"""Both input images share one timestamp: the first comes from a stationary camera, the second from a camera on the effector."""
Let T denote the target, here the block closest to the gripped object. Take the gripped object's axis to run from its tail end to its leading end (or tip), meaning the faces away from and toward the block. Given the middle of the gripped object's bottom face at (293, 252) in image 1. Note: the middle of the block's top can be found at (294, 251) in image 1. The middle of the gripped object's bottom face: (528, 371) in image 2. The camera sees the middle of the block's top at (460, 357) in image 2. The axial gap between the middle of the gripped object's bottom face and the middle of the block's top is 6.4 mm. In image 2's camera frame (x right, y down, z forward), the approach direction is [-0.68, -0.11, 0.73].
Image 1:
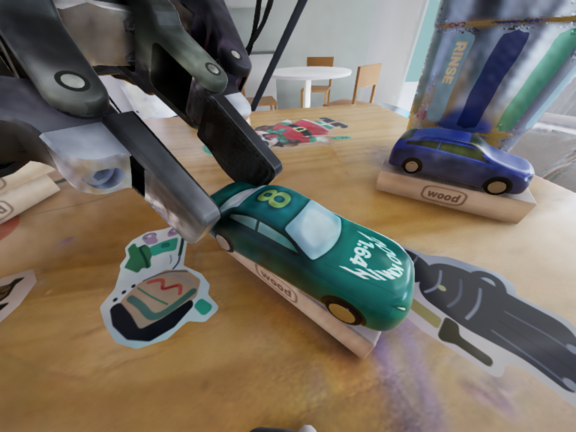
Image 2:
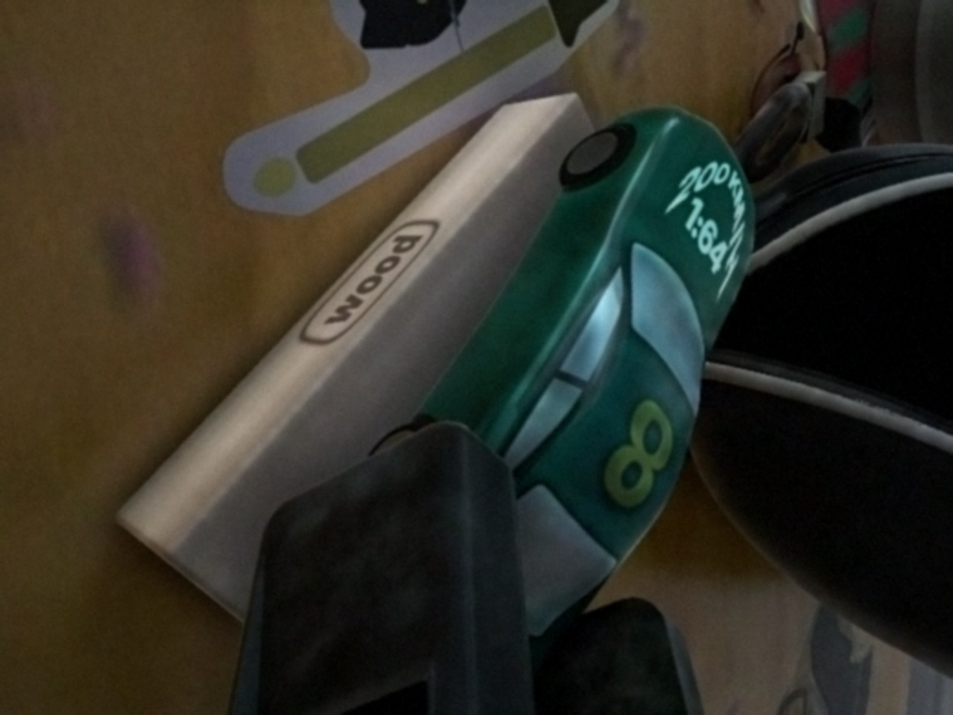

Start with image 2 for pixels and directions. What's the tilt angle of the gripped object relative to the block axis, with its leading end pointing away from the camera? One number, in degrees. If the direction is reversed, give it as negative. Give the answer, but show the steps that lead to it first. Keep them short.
If it were straight, the gripped object would be seen about 47° from end-on
It's seen about 45° from end-on
Its tail end leans 47 - 45 = 2° toward the camera, so its leading end points away from the camera
Answer: 2

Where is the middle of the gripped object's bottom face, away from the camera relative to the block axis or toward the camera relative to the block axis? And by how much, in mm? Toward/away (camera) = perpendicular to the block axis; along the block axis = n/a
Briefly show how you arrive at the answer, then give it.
Image 2: leading end at (528, 371), block at (460, 357)
Image 1: leading end at (293, 252), block at (294, 251)
Let g be the gap along the axis, d the offset away from image 2's camera, and s the offset downward in image 2
s ≈ 0.3 mm
In image 2 it looks 8.4 mm out along the axis: 0.67 g + 0.74 d = 8.4
In image 1 it looks -0.4 mm out along the axis: 0.62 g - 0.78 d + 0.01 s = -0.4
Solving: g = 6.4 mm, d = 5.6 mm
Answer: away, 5.6 mm

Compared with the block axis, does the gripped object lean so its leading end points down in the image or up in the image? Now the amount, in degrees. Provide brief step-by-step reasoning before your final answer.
Leading end at (528, 371)
20 mm back along its center line: (668, 390)
If it were straight, that would be at (671, 395)
The difference has a component of 4.6 px up in the image
At about 9.89 px/mm, that's 4.6 / 9.89 = 0.5 mm
Its tail end leans asin(0.5 / 20) = 1° that way, so its leading end points down in the image
Answer: down, 1°

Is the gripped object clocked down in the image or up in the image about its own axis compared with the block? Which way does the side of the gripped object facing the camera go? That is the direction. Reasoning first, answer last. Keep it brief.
Across its leading end, its midline runs from (383, 606) to (642, 186)
Matched to the block, that would run from (364, 591) to (652, 205)
So it's rolled about 6° down in the image
Answer: down
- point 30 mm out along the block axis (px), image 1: (294, 189)
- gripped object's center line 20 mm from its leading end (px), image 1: (294, 208)
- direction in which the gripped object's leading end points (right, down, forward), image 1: [0.00, 0.77, 0.64]
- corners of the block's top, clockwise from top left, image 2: (577, 87), (644, 234), (316, 683), (158, 557)
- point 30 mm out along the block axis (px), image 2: (673, 392)
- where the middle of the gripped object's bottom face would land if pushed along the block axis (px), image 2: (491, 365)
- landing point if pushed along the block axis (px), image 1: (293, 263)

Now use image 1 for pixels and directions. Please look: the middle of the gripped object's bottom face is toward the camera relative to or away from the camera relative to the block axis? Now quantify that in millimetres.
toward, 5.5 mm
